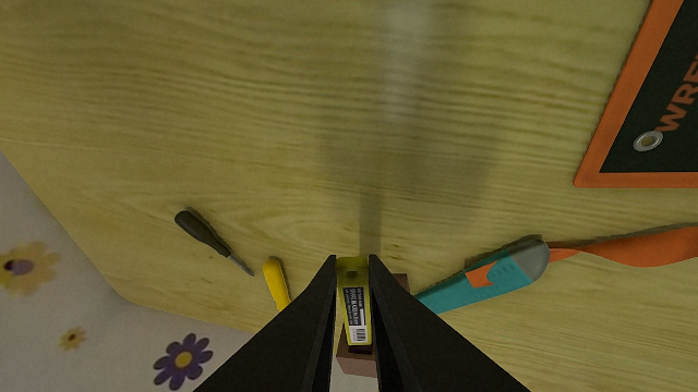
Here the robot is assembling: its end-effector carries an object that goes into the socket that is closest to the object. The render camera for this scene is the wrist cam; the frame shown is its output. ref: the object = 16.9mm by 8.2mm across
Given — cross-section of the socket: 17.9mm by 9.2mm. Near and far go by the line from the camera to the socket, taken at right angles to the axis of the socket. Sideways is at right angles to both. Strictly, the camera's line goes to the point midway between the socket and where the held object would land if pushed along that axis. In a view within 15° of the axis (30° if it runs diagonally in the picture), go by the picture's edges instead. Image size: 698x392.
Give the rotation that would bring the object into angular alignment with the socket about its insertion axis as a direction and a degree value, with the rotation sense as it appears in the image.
clockwise 11 deg
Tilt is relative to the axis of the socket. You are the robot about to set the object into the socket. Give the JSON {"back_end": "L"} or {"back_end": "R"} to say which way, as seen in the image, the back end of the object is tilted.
{"back_end": "R"}
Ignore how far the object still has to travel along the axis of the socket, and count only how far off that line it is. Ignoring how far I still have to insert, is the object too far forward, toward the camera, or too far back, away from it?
It's too far back.
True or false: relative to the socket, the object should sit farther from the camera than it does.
False
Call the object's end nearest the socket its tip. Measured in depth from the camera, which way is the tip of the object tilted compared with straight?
Away from the camera
